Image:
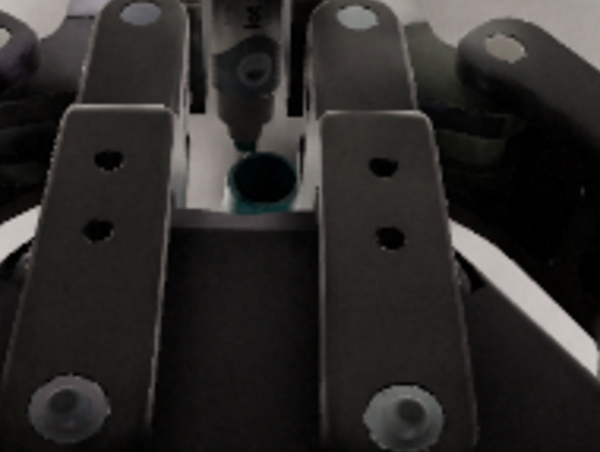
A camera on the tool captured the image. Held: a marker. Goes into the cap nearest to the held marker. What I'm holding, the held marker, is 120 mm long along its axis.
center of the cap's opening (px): [264, 178]
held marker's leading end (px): [248, 148]
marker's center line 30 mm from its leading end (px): [250, 46]
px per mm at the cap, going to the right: 4.6
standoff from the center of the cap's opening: 7.6 mm
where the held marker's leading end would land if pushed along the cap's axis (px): [247, 171]
